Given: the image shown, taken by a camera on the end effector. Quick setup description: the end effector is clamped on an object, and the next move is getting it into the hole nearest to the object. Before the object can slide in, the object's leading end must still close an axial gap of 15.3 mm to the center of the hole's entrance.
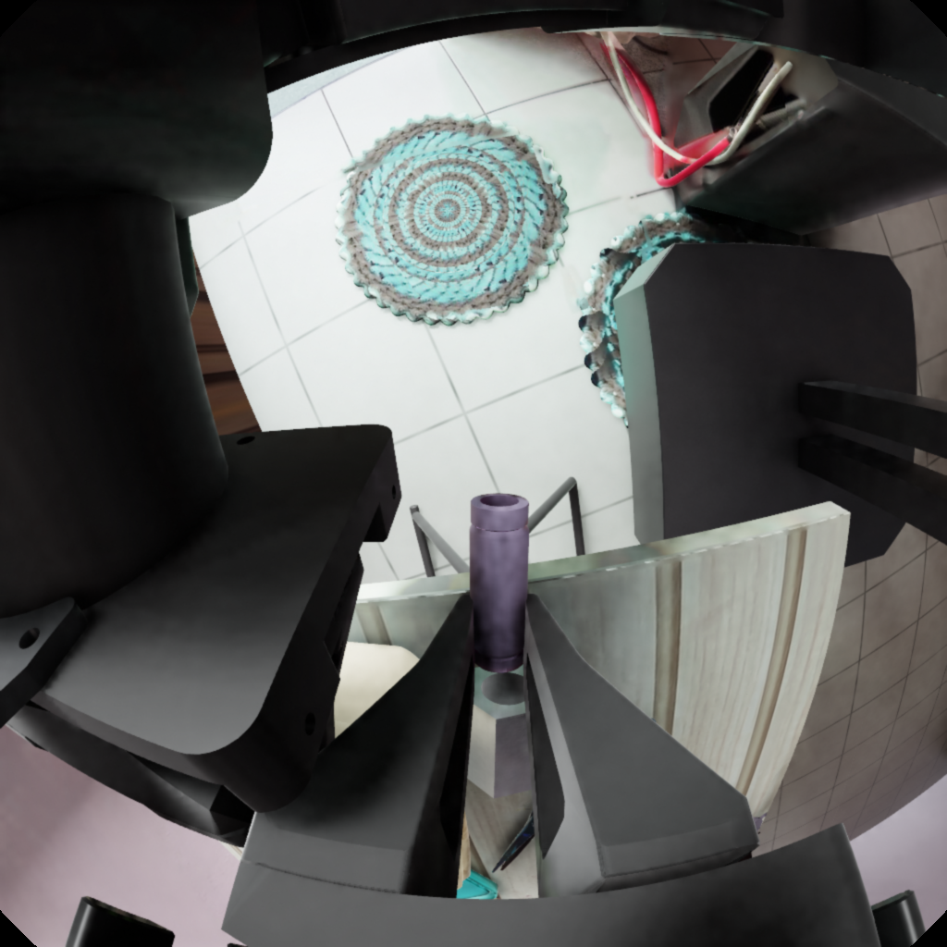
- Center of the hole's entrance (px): (507, 687)
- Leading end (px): (498, 658)
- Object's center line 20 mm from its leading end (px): (499, 594)
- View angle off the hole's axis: 47°
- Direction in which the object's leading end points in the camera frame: [0.02, 0.97, 0.25]
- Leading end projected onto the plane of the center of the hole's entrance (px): (498, 699)
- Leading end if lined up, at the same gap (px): (508, 647)
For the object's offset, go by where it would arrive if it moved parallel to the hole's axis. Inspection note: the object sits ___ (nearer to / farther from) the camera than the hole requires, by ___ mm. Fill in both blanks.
Nearer to, 5.0 mm
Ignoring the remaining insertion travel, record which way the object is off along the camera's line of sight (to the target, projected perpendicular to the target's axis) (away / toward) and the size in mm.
Toward, 5.0 mm
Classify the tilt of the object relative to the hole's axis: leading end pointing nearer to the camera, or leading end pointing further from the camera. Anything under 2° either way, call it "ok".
ok
